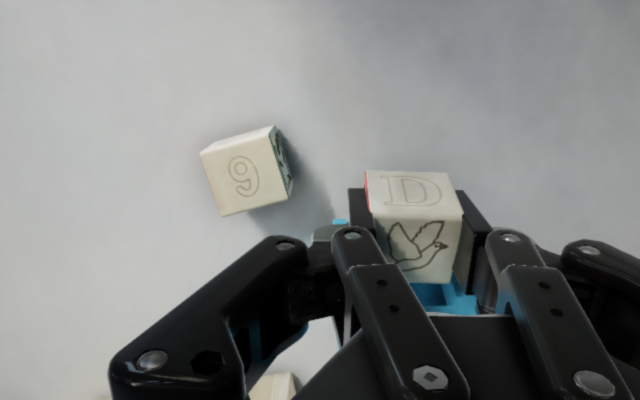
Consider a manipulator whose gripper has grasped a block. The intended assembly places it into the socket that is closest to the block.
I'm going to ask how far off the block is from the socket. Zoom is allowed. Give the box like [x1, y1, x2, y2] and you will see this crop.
[310, 160, 530, 380]
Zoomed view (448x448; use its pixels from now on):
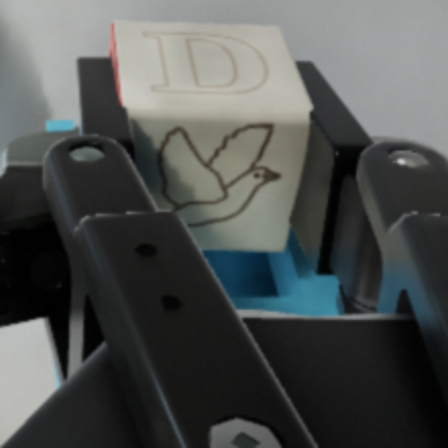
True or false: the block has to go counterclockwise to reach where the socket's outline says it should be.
True.
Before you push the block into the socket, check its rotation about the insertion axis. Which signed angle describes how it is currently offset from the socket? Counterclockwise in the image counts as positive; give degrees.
-3°
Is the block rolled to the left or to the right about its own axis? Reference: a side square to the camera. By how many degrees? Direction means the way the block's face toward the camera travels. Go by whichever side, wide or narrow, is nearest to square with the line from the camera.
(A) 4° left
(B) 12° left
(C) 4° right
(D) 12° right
D
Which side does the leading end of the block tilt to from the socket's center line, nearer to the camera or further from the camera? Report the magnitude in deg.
Nearer, 8°
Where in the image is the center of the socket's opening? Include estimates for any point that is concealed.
(199, 232)
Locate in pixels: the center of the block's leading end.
(186, 198)
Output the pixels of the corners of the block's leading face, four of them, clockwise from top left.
(100, 148), (254, 153), (285, 257), (107, 250)
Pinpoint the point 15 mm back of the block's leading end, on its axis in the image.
(195, 133)
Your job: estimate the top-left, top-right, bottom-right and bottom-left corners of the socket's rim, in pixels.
(108, 176), (265, 170), (303, 295), (124, 302)
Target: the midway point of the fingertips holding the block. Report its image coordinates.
(188, 110)
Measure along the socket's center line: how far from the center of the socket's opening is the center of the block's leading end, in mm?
8.5 mm
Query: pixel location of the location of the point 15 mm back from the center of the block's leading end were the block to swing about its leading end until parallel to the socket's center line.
(193, 140)
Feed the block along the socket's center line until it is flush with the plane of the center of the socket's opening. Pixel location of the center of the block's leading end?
(182, 228)
